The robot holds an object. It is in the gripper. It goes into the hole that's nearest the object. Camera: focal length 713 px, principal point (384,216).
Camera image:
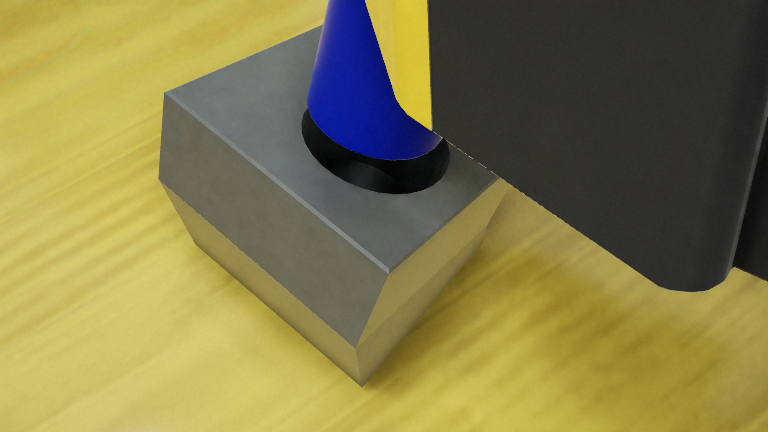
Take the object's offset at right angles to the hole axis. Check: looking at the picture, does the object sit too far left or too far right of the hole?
Too far left
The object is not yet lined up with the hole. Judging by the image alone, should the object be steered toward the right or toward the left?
Toward the right
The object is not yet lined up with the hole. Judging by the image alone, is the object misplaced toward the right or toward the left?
Toward the left
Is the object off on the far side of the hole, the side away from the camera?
Yes
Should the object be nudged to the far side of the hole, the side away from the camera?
No
